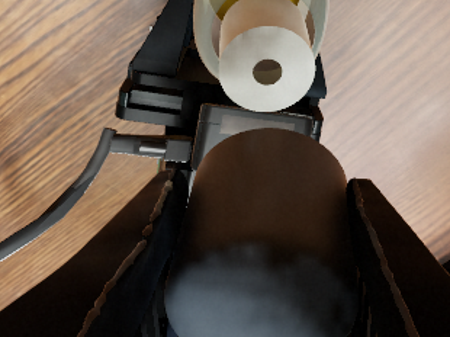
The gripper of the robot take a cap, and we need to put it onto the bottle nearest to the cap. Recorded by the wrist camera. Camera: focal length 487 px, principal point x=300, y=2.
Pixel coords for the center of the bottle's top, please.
x=267, y=72
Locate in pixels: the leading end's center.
x=270, y=193
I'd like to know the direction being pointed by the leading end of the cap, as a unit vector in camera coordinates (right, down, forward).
[0.00, -0.36, 0.93]
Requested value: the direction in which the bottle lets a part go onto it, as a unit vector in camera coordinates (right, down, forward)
[-0.11, -0.36, 0.93]
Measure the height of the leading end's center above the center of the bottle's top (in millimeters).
35.1 mm
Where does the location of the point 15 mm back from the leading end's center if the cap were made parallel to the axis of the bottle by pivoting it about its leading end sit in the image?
x=275, y=253
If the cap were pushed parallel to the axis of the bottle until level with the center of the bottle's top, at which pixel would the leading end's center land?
x=264, y=101
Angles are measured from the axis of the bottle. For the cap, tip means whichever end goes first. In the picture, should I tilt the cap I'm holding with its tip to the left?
Yes
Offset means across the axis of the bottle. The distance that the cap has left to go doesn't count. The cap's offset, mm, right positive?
-1.6 mm
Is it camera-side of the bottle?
No.
